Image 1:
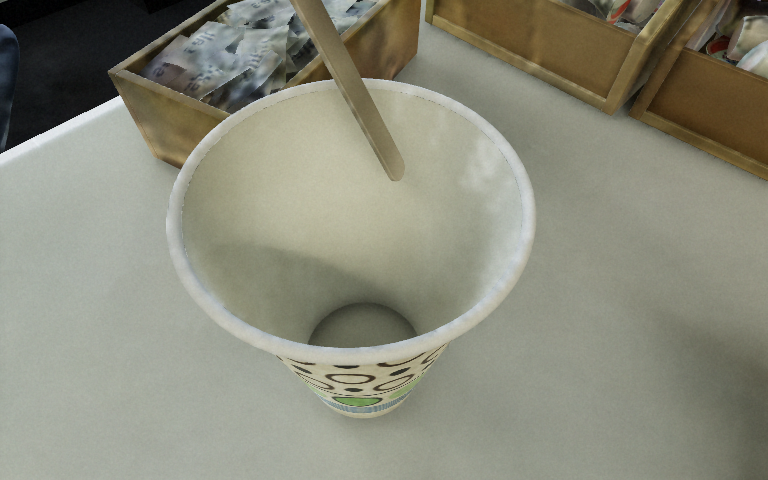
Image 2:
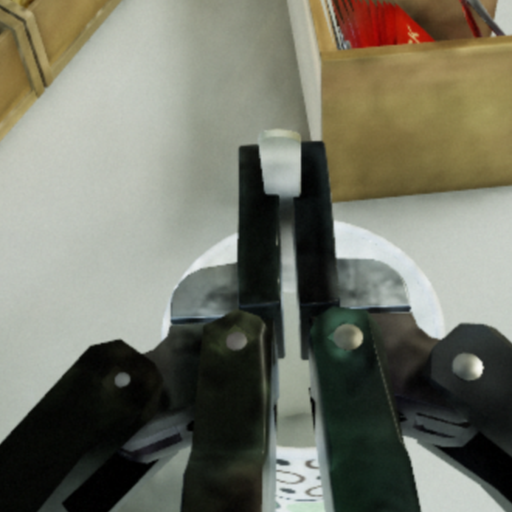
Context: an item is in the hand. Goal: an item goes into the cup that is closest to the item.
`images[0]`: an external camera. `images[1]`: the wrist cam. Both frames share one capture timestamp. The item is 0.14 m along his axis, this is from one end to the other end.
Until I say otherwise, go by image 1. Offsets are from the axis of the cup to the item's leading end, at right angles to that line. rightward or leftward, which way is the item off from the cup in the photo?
rightward
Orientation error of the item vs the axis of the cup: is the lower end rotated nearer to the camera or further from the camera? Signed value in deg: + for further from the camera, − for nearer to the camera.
-9
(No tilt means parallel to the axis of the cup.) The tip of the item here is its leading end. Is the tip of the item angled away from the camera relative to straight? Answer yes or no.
no
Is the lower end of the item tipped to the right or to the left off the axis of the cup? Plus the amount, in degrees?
Right, 25 deg
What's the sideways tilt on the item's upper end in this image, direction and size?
Left, 25°
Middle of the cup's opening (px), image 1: (353, 185)
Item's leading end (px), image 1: (400, 177)
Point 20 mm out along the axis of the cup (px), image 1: (349, 119)
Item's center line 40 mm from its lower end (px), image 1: (313, 14)
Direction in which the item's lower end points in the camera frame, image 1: [0.41, 0.64, 0.65]
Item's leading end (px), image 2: (288, 290)
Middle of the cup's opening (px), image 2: (302, 322)
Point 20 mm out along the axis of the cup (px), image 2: (301, 284)
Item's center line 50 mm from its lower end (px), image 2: (286, 257)
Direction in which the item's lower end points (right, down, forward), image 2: [0.01, 0.24, 0.97]
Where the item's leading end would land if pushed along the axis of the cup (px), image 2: (288, 295)
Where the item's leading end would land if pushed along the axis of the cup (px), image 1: (400, 185)
